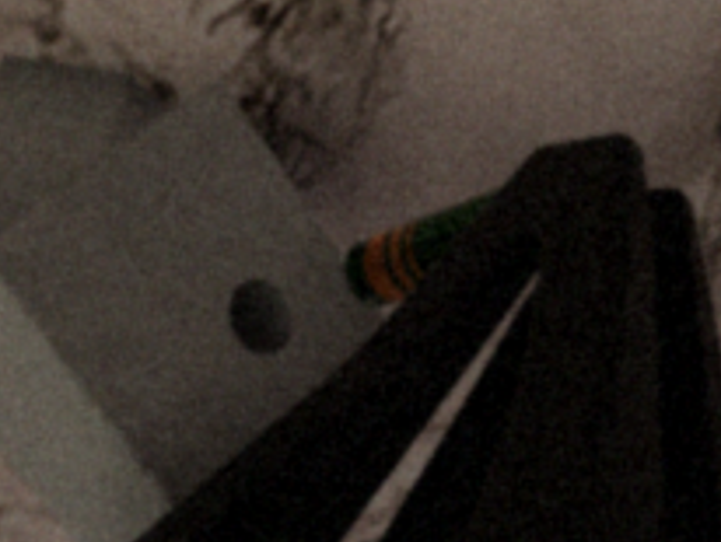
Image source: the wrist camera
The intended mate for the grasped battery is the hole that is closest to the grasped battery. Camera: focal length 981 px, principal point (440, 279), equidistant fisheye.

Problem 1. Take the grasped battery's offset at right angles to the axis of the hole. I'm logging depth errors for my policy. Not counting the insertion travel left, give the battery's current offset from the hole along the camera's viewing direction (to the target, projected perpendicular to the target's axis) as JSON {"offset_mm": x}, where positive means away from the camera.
{"offset_mm": 7}
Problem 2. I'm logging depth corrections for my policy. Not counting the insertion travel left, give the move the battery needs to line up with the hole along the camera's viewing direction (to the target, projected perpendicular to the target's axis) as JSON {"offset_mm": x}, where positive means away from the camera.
{"offset_mm": -7}
